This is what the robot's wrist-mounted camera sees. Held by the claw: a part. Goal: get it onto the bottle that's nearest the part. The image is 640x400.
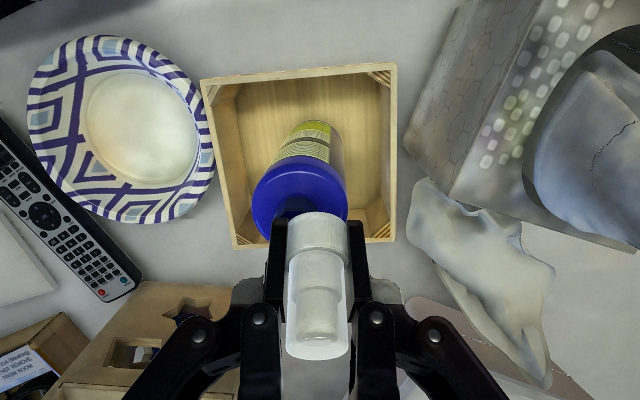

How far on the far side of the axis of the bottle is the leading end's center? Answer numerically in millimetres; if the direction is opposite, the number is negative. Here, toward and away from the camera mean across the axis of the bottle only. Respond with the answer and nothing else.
-3.8
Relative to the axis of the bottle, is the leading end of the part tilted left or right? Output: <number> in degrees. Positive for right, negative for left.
-7
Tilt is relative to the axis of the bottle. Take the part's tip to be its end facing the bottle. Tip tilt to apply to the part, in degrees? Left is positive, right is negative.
-7°
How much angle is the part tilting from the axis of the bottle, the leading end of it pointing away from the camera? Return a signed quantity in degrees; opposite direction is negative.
-25
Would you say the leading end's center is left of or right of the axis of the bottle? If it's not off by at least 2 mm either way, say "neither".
Right
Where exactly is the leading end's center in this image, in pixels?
(316, 231)
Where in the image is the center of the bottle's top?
(295, 228)
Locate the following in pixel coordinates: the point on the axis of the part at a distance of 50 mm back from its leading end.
(317, 348)
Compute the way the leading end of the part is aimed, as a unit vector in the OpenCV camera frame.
[-0.01, -0.74, 0.67]
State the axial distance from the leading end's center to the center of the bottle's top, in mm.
6.8 mm
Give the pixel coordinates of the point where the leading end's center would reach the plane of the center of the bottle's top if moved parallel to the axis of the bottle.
(317, 224)
